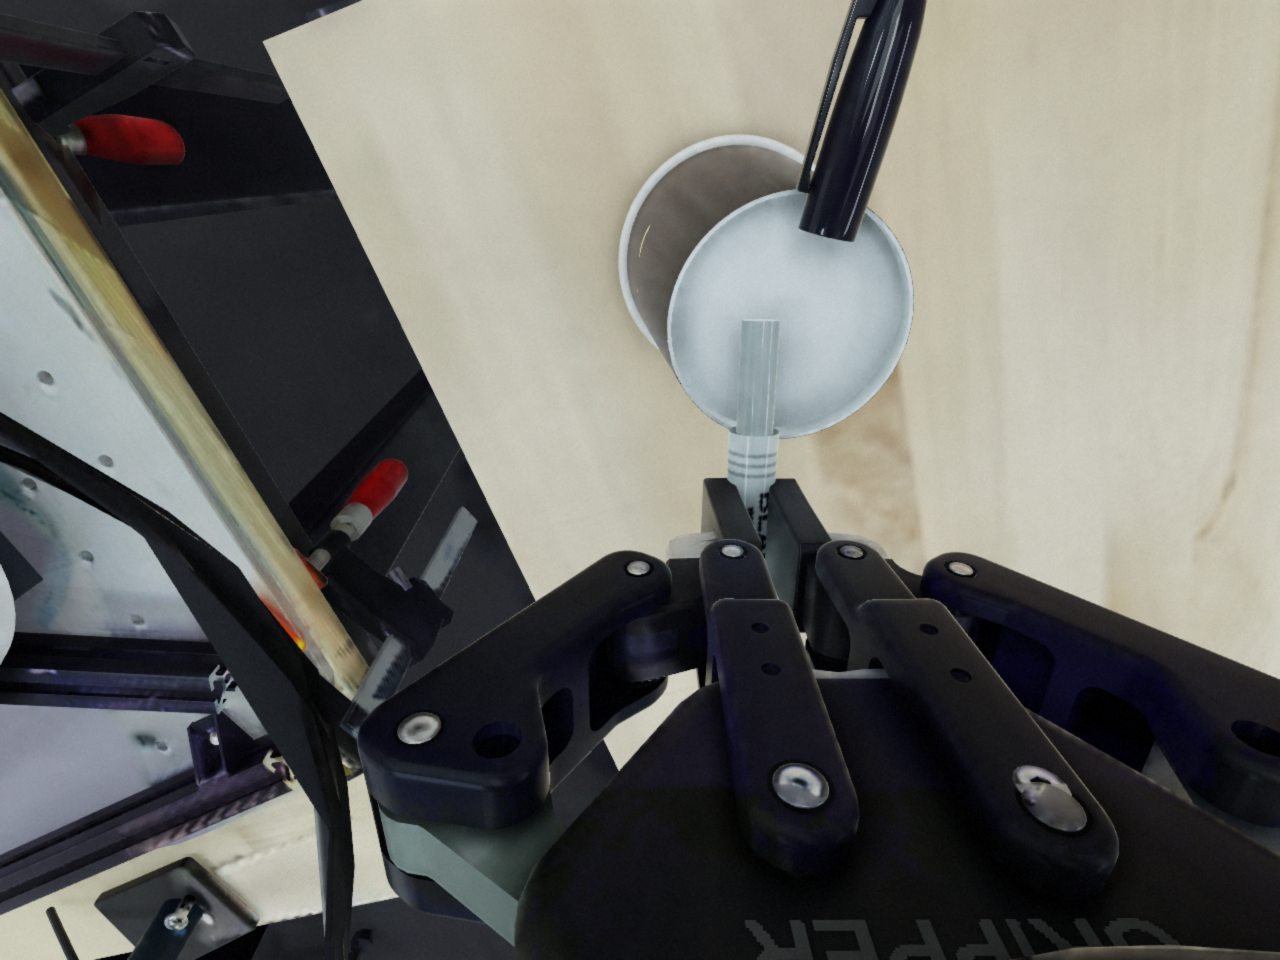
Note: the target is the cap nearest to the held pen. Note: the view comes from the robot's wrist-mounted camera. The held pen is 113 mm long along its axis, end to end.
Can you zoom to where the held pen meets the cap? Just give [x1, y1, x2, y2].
[620, 170, 950, 500]
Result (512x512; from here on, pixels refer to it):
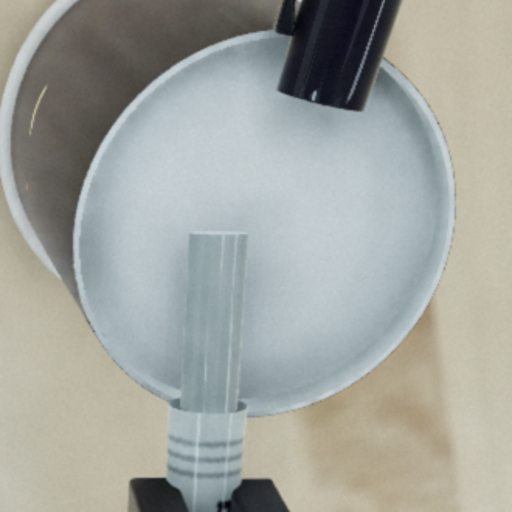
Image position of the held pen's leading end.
(218, 232)
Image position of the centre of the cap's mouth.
(319, 101)
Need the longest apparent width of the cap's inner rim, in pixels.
74
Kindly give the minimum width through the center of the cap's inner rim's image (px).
4
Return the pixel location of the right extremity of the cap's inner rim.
(355, 110)
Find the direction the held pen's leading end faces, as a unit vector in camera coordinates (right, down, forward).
[0.00, -0.95, -0.30]
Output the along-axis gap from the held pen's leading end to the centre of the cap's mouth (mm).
20.8
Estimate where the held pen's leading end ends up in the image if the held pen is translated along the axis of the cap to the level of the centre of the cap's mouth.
(260, 88)
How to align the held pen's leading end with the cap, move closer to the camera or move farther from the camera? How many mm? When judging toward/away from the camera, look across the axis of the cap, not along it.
Can't tell exactly from this view: somewhere between 2.0 mm closer and 14.0 mm farther. A closer look or another angle would help.
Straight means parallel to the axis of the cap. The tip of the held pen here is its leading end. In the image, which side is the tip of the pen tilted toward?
Left
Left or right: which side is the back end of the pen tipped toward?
Right
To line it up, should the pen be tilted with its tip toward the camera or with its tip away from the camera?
Tilt it 7° with its tip toward the camera.
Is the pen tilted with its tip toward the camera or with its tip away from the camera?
It's tilted 7° with its tip away from the camera.
